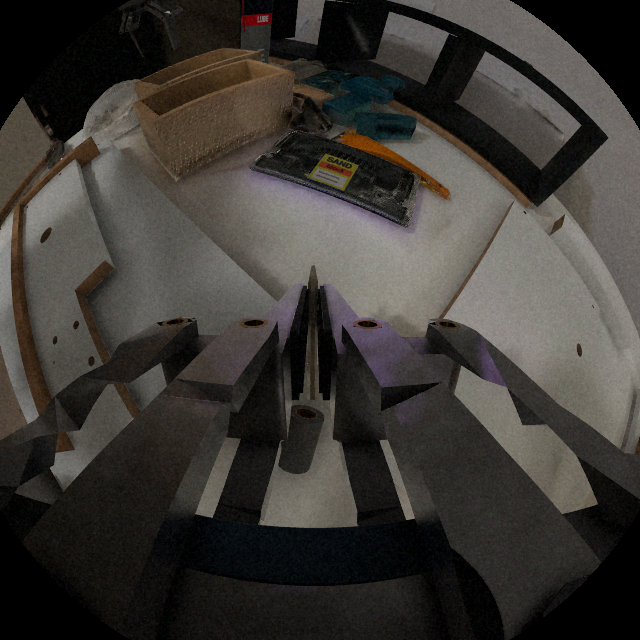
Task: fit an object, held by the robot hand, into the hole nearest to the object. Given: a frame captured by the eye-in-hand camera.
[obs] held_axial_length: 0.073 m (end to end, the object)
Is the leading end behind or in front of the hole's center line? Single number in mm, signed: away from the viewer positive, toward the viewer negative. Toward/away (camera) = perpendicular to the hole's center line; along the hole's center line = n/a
-1
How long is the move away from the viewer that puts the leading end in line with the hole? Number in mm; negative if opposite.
1
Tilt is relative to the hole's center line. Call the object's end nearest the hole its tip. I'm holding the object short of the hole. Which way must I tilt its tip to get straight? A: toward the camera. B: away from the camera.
A
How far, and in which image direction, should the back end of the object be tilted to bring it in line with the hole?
12.9° to the right
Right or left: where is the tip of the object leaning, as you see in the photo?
right
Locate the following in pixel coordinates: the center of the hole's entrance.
(306, 413)
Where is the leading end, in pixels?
(312, 398)
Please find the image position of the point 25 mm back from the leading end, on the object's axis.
(312, 355)
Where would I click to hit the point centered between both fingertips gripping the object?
(313, 305)
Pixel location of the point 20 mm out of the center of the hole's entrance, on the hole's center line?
(314, 382)
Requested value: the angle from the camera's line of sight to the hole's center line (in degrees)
63.9
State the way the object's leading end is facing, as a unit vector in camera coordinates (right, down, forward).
[-0.01, 0.99, 0.11]
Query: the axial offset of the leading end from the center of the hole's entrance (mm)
11
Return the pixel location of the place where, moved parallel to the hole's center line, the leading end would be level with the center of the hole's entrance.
(308, 414)
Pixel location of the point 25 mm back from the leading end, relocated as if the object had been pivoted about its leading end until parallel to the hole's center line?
(322, 356)
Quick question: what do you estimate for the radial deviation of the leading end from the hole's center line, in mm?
1
